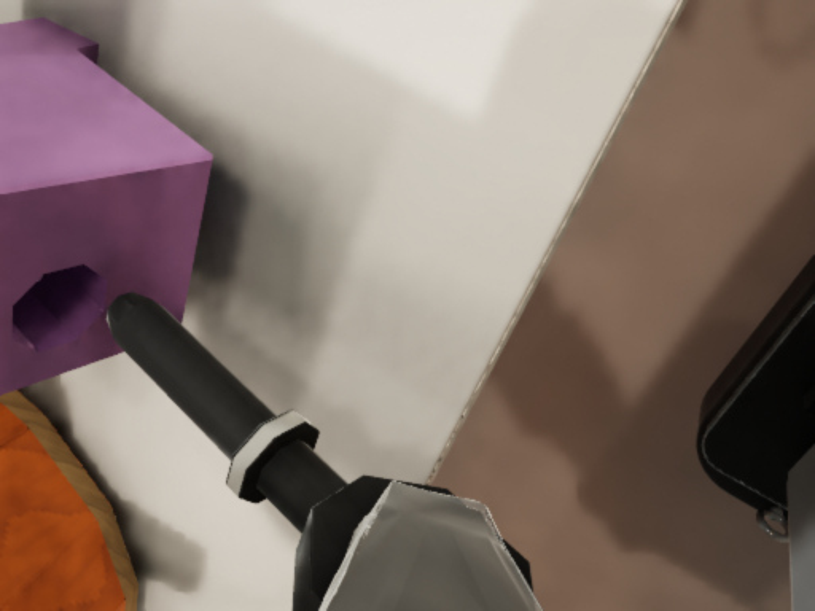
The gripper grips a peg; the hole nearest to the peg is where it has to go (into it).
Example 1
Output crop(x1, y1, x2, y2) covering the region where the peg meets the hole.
crop(0, 170, 380, 550)
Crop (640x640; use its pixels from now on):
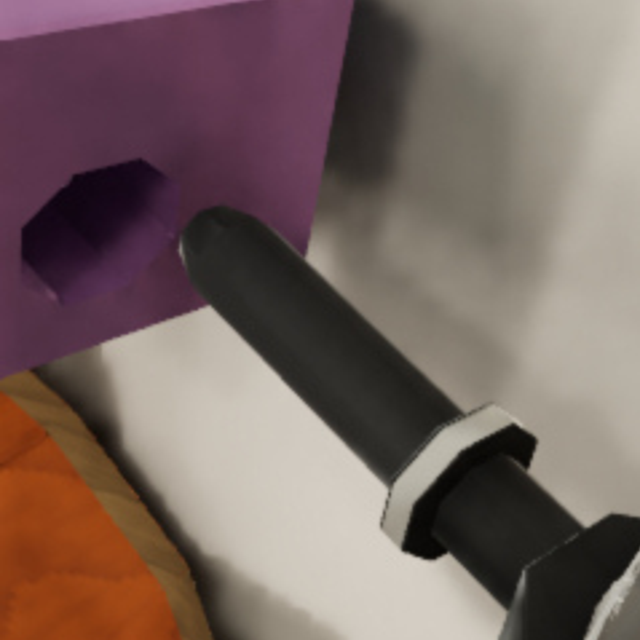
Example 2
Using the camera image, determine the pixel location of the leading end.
(205, 229)
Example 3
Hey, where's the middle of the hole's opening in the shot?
(102, 233)
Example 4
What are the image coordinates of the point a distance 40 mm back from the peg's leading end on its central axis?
(554, 576)
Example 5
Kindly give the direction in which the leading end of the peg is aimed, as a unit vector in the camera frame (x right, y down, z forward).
[-0.72, -0.56, 0.41]
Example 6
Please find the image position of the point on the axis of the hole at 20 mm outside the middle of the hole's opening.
(258, 394)
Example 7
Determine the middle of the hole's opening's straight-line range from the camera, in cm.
10.9 cm
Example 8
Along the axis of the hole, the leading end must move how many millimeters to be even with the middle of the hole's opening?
3.8 mm
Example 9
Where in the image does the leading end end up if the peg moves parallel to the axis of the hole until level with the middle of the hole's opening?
(178, 202)
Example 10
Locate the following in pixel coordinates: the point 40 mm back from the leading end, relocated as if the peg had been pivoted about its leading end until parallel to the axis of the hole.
(557, 572)
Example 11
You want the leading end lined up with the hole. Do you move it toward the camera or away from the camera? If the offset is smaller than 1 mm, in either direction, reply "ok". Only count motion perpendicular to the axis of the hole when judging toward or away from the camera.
Toward
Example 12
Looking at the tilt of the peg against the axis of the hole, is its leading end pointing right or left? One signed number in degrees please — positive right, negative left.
0
